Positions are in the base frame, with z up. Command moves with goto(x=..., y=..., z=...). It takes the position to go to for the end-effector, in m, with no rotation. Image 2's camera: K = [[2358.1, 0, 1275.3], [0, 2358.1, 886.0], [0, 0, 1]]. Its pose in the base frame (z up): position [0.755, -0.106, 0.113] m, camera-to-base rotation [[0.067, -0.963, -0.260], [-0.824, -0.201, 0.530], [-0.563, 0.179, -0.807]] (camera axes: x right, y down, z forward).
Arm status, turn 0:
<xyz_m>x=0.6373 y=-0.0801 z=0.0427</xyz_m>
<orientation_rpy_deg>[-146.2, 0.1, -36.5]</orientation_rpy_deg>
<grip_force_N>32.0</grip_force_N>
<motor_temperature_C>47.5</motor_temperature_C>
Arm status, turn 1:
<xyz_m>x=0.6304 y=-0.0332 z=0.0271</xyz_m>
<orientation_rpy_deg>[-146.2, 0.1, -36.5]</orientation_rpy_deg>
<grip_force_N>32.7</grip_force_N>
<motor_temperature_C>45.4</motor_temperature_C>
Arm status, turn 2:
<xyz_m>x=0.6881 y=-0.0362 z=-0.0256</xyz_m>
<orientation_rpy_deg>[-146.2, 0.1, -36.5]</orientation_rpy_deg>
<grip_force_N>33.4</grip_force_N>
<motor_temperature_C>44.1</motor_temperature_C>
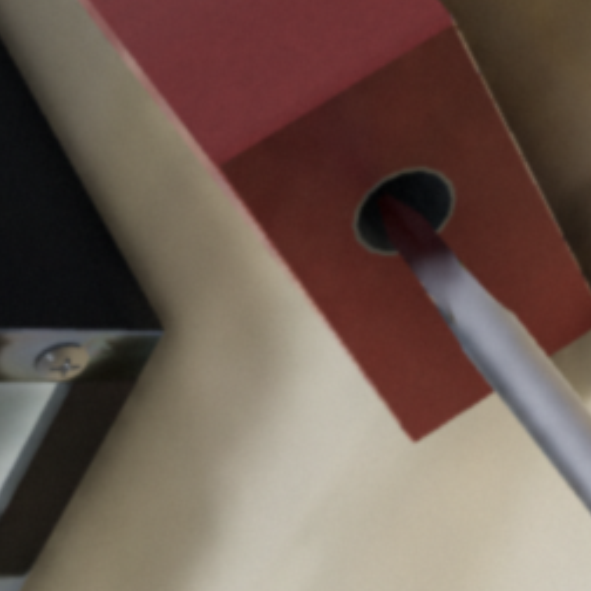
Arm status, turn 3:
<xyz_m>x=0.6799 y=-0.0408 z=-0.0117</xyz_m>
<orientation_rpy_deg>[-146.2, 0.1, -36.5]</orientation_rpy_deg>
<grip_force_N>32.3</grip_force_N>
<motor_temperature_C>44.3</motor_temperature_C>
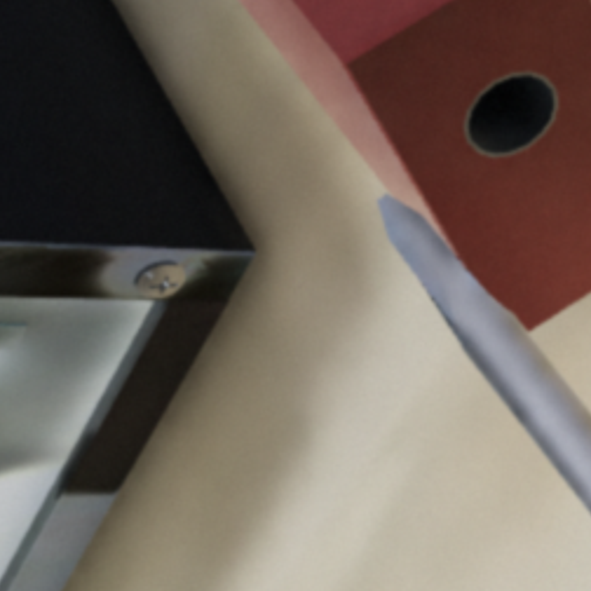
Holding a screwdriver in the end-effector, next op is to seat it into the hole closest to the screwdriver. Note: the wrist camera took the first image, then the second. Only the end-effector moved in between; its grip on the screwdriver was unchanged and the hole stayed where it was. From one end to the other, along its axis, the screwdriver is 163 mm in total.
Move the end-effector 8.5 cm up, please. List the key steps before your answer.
Now at x=0.6799 y=-0.0408 z=-0.0117
Move by x=0.0000 y=0.0000 z=0.0850
x: 0.6799 + 0.0000 = 0.6799
y: -0.0408 + 0.0000 = -0.0408
z: -0.0117 + 0.0850 = 0.0733
Answer: goto(x=0.6799, y=-0.0408, z=0.0733)

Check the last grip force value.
32.3 N
